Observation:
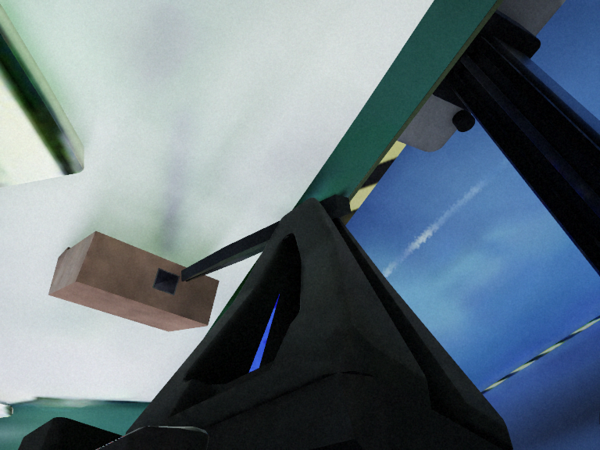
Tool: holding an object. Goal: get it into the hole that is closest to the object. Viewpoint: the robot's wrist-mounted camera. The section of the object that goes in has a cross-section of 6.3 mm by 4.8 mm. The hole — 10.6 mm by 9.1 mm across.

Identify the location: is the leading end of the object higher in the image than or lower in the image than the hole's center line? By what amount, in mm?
Lower, 0.2 mm
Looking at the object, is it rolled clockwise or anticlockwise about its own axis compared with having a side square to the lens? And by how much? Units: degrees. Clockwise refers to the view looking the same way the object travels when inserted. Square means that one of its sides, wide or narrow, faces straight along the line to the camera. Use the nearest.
Clockwise, 25°
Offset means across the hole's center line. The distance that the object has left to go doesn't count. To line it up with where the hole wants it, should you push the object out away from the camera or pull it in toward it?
Push out
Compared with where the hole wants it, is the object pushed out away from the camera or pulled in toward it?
Pulled in
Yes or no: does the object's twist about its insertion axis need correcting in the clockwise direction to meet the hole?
Yes
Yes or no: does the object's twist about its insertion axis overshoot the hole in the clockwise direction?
No
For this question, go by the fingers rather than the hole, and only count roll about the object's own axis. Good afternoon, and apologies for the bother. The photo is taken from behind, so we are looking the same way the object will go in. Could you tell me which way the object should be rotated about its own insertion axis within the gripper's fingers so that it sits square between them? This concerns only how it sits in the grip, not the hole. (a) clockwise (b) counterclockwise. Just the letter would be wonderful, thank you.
a
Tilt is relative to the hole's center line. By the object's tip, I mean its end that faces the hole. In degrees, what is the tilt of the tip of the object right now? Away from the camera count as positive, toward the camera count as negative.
-4°
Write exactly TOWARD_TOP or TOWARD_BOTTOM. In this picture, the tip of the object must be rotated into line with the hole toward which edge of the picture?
TOWARD_TOP
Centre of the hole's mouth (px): [166, 281]
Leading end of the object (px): [184, 276]
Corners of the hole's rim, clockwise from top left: [159, 269], [178, 276], [173, 294], [153, 286]
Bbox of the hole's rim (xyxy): [153, 269, 178, 294]
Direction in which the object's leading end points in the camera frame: [-0.68, 0.31, 0.66]
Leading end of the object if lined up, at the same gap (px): [194, 272]
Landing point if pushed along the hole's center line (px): [156, 285]
